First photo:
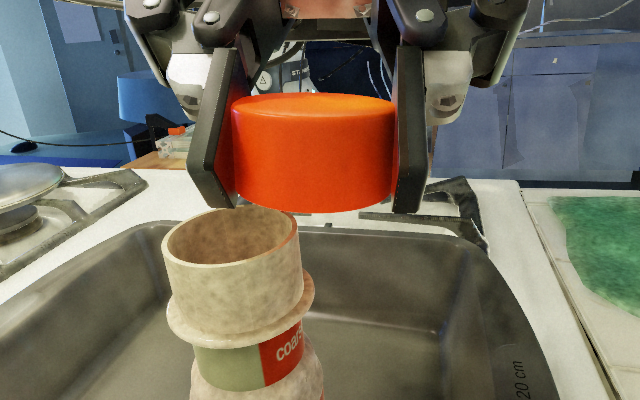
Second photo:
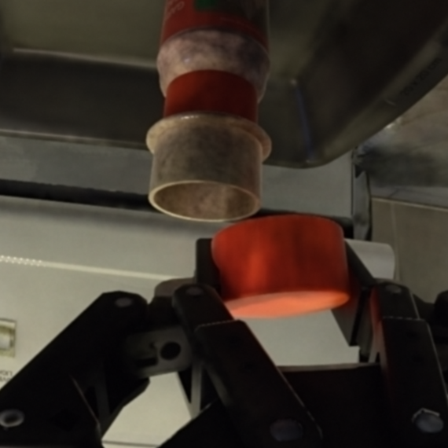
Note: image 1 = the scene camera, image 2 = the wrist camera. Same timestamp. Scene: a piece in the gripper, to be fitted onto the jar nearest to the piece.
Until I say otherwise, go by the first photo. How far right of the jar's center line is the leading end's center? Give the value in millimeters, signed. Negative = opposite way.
24.8
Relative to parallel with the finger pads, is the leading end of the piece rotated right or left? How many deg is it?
2 degrees left
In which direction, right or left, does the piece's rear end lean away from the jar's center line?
right
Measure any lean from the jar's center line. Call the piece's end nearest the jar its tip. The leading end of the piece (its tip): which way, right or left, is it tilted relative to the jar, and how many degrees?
Left, 5°
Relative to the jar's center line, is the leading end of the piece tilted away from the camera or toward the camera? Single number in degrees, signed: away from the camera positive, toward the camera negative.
-1
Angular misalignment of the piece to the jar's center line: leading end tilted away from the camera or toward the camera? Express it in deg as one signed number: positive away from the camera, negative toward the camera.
-1
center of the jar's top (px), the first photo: (230,230)
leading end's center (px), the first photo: (313,184)
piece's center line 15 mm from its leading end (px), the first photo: (314,130)
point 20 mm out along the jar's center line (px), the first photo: (219,164)
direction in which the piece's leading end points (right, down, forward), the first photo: [-0.02, 0.93, 0.36]
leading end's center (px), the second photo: (277,239)
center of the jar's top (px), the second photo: (204,203)
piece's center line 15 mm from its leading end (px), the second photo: (280,283)
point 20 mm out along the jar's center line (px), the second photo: (201,260)
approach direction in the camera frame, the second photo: [0.07, -0.94, 0.33]
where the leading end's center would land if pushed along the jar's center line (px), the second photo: (277,204)
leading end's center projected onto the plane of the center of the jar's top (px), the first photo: (316,223)
